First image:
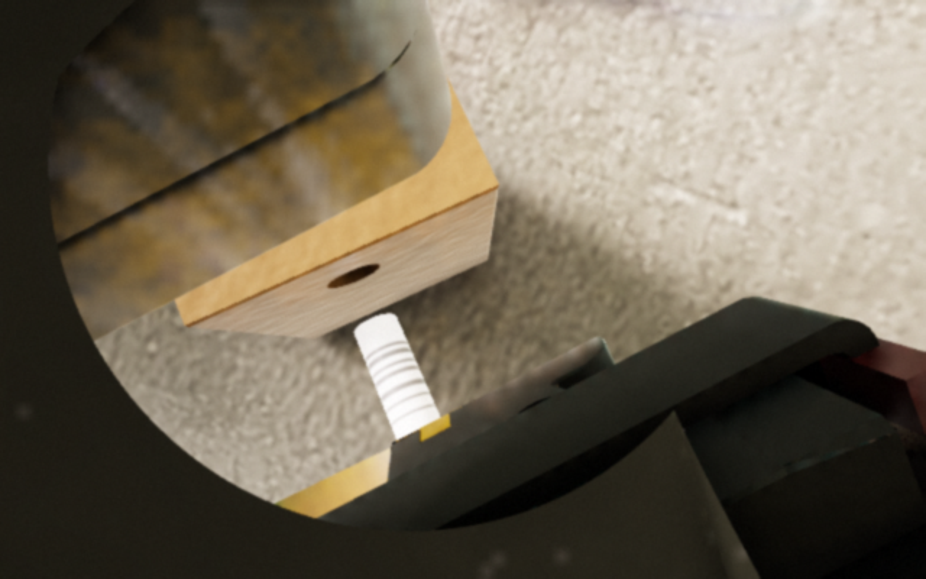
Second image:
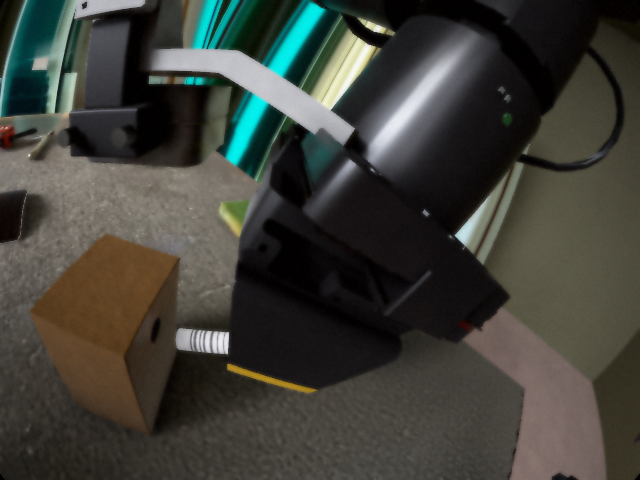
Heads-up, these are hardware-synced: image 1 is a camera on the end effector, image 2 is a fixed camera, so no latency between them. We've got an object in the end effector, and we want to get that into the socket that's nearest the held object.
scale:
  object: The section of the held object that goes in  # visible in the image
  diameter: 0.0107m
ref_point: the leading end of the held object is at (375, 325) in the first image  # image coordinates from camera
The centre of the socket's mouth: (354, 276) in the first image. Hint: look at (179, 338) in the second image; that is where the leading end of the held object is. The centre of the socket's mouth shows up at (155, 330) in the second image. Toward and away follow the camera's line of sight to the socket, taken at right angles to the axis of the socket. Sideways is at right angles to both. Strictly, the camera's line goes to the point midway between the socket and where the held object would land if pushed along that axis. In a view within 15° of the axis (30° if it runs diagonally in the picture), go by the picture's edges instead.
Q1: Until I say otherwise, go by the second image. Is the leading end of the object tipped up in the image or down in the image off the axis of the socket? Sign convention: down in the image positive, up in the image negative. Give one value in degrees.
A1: 10
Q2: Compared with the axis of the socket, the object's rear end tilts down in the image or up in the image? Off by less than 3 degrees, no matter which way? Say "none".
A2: up
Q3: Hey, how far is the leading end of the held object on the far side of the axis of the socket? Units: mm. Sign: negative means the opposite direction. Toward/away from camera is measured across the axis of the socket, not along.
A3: 1
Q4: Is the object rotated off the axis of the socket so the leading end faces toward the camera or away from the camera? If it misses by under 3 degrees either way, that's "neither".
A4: away
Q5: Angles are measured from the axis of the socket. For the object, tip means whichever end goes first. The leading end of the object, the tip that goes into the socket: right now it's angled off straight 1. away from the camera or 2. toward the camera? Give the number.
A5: 1
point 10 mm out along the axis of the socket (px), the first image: (370, 313)
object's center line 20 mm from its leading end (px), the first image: (407, 400)
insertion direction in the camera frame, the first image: [-0.41, -0.90, 0.12]
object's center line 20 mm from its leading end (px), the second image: (217, 342)
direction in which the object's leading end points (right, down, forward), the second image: [-0.99, -0.04, -0.15]
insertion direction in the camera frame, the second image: [-0.94, -0.26, -0.23]
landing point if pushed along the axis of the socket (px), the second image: (155, 331)
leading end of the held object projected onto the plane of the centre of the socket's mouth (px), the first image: (354, 276)
